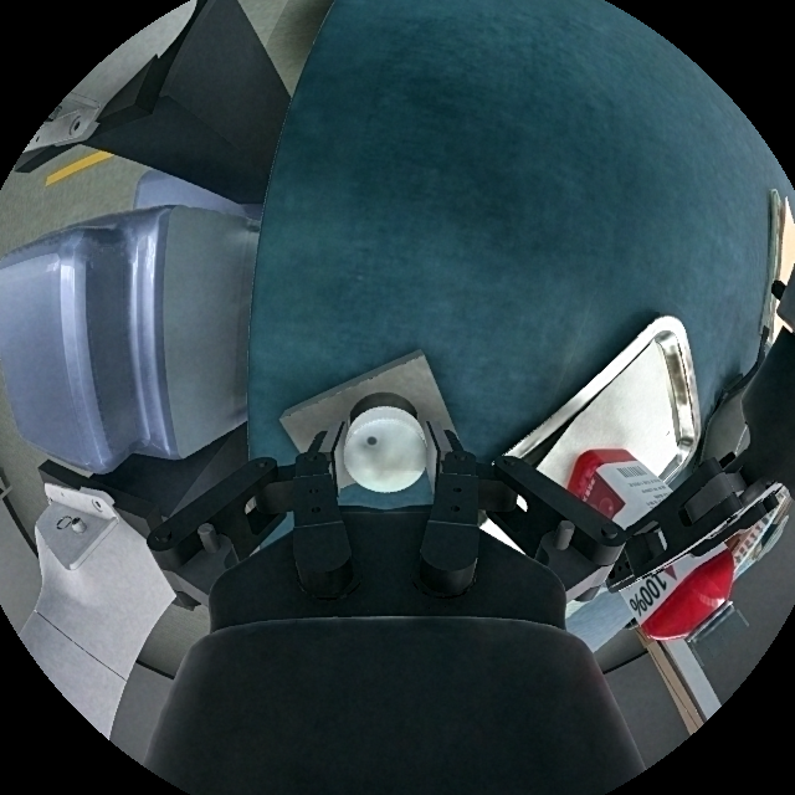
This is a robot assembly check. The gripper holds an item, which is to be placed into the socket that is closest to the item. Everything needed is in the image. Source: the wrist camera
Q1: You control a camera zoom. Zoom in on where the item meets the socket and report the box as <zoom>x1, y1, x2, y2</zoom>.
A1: <zoom>290, 330, 450, 490</zoom>
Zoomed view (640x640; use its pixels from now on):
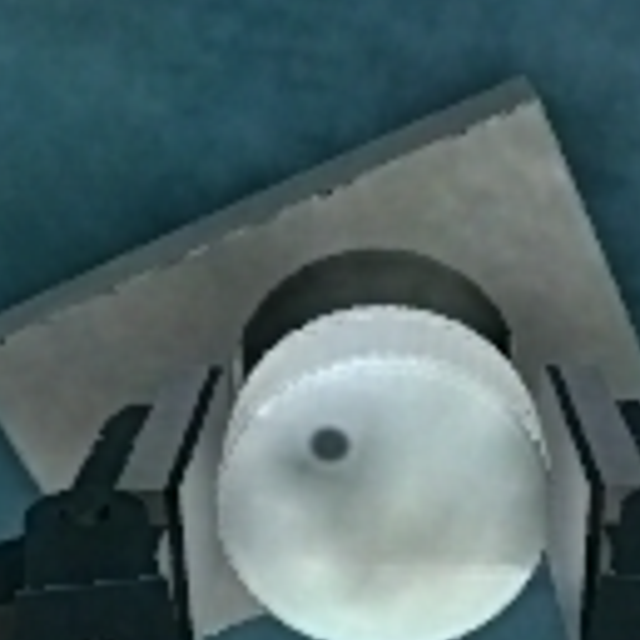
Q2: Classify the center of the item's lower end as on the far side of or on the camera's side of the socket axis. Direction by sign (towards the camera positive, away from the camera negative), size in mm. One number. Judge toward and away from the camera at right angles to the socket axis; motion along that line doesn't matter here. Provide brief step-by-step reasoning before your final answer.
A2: Leading end at (383,451), socket at (376,382)
Gap along the axis ≈ 20.7 mm
Pushed straight in, it lands at (380,380)
Its miss has a component of 2.0 px towards the camera
Scale that way ≈ 6.14 px/mm
Offset = 2.0 / 6.14 = 0.3 mm
Answer: 0.3
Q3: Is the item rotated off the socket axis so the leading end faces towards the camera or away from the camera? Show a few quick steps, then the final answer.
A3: Leading end at (383,451)
10 mm back along its center line: (384,486)
If it were straight, that would be at (385,492)
The difference has a component of 5.5 px towards the camera
At about 6.87 px/mm, that's 5.5 / 6.87 = 0.8 mm
Its tail end leans asin(0.8 / 10) = 5° that way, so its leading end points away from the camera
Answer: away
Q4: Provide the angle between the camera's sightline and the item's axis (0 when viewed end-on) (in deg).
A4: 26
